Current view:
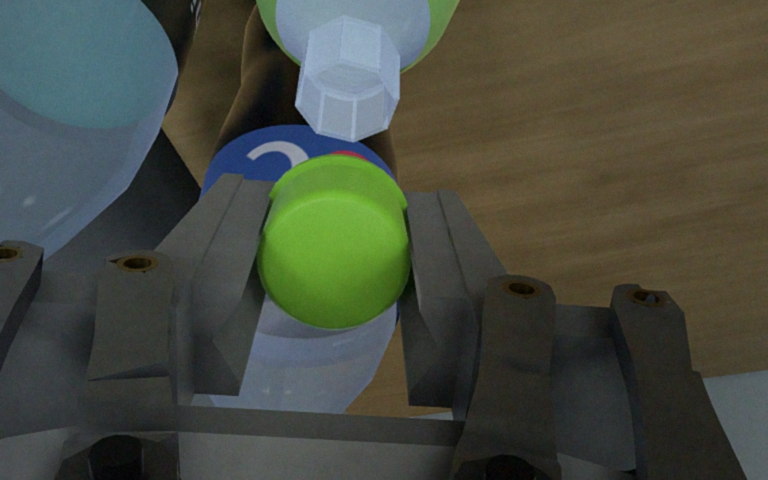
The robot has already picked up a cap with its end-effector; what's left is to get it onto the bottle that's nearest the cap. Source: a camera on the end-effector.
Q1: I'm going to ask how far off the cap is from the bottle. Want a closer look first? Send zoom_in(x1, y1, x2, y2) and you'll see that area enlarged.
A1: zoom_in(210, 40, 580, 410)
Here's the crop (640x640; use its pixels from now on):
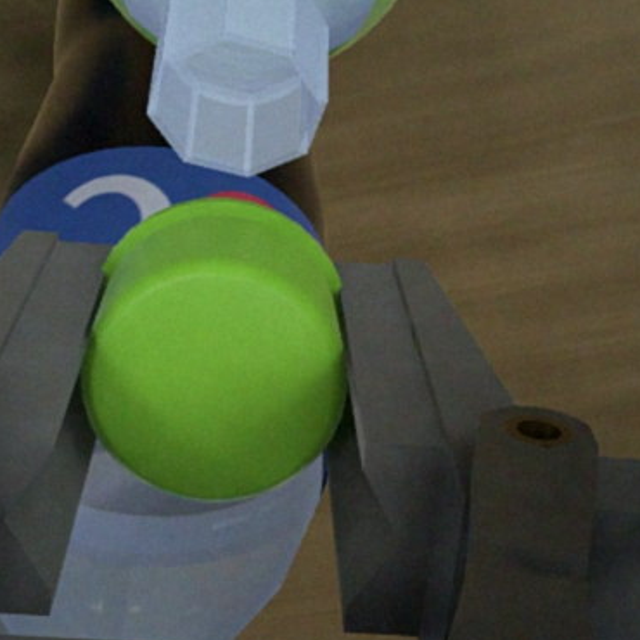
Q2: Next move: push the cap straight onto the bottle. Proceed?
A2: No. Tilt the cap's rear end 28° away from the viewer, pivoting on its leading end. Shift the cap 1.7 mm toward the viewer. Then push it straight on.
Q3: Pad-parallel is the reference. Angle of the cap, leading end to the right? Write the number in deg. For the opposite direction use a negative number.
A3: 0
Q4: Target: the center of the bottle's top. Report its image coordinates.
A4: [236, 108]
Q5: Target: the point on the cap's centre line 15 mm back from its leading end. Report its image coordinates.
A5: [216, 364]
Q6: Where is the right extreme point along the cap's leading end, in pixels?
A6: [347, 333]
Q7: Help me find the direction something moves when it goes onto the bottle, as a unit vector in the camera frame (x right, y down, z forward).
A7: [0.01, -0.74, 0.67]
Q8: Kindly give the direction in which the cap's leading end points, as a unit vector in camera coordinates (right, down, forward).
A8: [-0.03, -0.34, 0.94]
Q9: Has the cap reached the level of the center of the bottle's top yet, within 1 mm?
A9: no
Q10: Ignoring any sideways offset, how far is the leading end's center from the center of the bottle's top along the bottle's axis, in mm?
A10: 42.4 mm
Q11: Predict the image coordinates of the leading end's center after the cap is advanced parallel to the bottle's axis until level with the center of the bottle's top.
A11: [234, 117]
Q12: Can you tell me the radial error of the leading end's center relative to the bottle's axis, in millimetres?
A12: 1.7
